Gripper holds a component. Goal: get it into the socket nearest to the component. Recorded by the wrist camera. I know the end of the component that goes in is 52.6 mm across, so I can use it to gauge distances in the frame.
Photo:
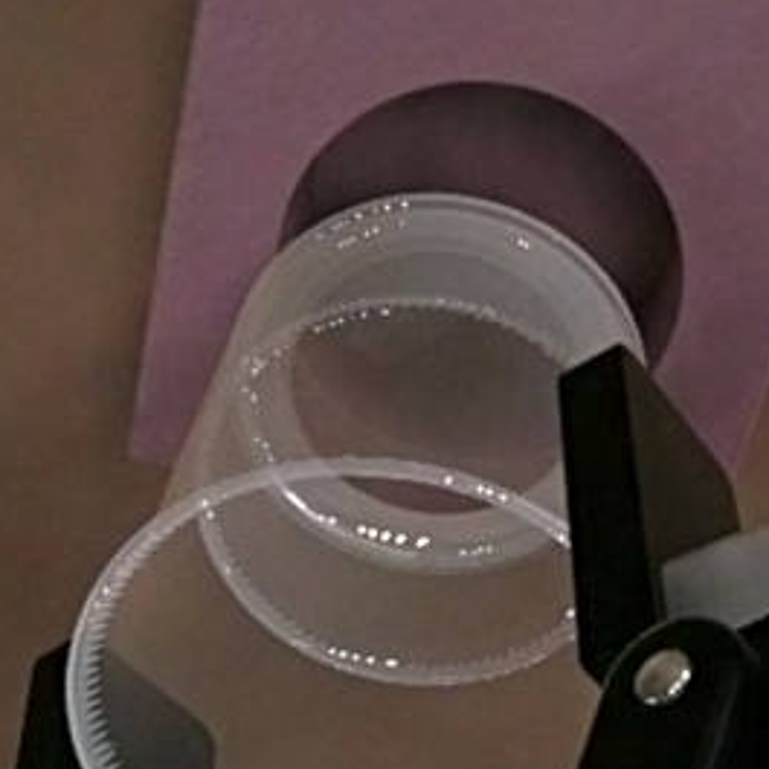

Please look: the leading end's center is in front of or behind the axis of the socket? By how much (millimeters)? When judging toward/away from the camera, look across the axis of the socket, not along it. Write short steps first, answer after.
Leading end at (437, 381), socket at (477, 279)
Gap along the axis ≈ 15.1 mm
Pushed straight in, it lands at (448, 331)
Its miss has a component of 56.4 px away from the viewer
Scale that way ≈ 6.89 px/mm
Offset = 56.4 / 6.89 = 8.2 mm
Final answer: 8.2 mm behind
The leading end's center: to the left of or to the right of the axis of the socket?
left
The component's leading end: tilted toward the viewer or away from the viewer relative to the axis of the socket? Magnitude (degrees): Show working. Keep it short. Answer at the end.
If it were straight, the component would be seen about 27° from end-on
It's seen about 28° from end-on
Its rear end leans 28 - 27 = 1° away from the viewer, so its leading end points toward the viewer
Final answer: 1° toward
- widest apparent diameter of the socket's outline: 407 px
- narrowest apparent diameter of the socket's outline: 374 px
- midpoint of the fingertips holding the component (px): (370, 547)
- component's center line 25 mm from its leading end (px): (418, 481)
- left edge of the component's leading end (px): (237, 340)
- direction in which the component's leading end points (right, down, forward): [0.12, -0.51, 0.85]
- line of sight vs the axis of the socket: 24°
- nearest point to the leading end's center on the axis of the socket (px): (467, 328)
